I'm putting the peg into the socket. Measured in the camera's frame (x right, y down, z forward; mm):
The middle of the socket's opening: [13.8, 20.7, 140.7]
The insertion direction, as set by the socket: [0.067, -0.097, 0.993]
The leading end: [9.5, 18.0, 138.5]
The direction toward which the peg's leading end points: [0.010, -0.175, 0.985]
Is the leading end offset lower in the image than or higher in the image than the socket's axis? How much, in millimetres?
higher, 2.9 mm
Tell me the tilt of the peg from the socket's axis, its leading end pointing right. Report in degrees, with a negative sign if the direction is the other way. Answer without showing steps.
-3
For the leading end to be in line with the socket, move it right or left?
right
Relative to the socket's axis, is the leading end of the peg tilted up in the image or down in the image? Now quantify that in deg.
up, 5°
